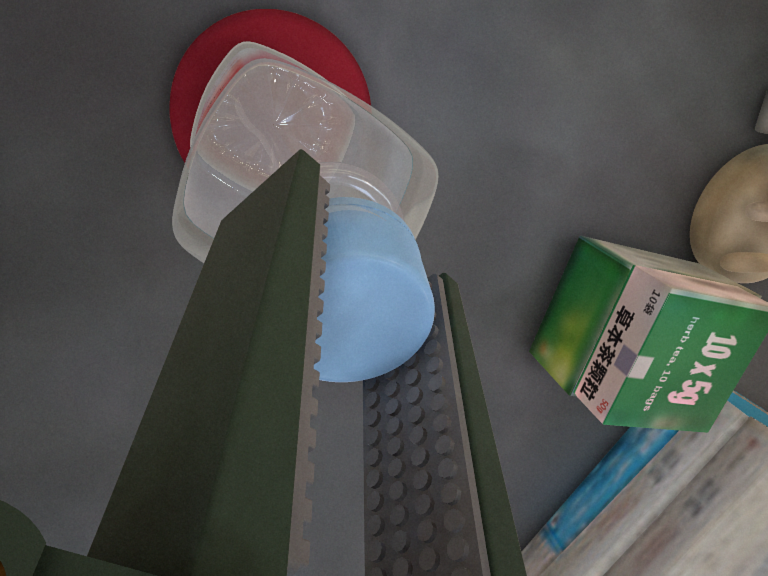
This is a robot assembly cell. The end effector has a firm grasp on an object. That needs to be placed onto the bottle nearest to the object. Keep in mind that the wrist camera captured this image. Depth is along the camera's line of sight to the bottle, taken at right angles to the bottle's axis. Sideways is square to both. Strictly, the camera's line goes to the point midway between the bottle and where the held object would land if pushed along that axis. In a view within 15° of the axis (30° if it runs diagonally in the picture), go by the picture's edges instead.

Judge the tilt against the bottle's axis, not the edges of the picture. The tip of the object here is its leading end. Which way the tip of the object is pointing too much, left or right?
It points too much to the right.

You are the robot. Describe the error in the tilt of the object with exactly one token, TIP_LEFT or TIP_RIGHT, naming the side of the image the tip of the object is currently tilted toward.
TIP_RIGHT

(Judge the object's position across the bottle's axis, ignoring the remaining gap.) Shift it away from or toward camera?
Toward

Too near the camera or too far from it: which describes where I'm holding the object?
Too far from it.

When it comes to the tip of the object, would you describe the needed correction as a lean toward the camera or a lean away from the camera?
Away

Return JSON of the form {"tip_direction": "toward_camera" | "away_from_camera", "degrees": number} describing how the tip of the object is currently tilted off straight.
{"tip_direction": "toward_camera", "degrees": 9}

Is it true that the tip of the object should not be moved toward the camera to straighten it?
Yes
